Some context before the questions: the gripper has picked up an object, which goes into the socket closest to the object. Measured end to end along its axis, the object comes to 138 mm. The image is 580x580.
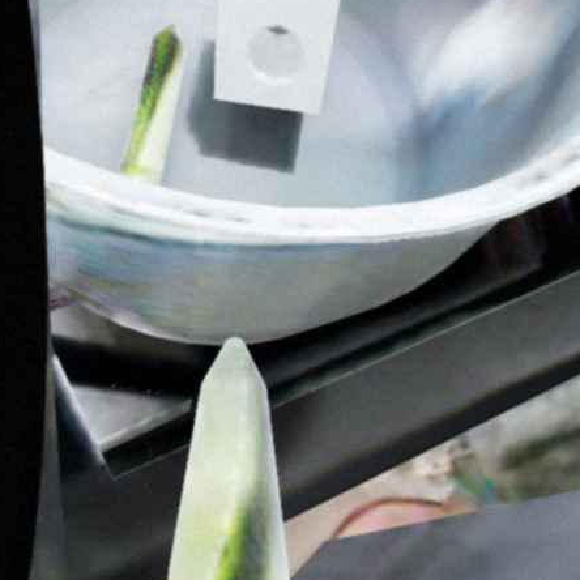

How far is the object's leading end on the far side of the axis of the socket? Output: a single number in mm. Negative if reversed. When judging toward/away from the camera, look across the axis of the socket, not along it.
3
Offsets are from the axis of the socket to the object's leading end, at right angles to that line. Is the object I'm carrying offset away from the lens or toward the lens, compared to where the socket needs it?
It's offset away from the lens.
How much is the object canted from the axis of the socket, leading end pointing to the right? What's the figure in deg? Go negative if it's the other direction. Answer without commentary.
-3.5
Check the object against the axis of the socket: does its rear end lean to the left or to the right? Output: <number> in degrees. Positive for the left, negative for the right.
-3.5
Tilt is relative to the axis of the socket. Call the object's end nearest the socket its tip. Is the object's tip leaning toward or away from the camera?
It's leaning away from the camera.
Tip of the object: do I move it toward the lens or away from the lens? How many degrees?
Toward the lens, 1.7°
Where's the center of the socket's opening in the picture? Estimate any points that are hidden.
(275, 56)
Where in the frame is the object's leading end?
(234, 343)
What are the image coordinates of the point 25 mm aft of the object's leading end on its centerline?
(231, 436)
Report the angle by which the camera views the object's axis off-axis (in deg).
46.5 degrees
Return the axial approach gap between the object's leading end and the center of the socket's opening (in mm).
120 mm
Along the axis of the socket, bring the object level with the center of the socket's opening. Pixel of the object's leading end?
(268, 66)
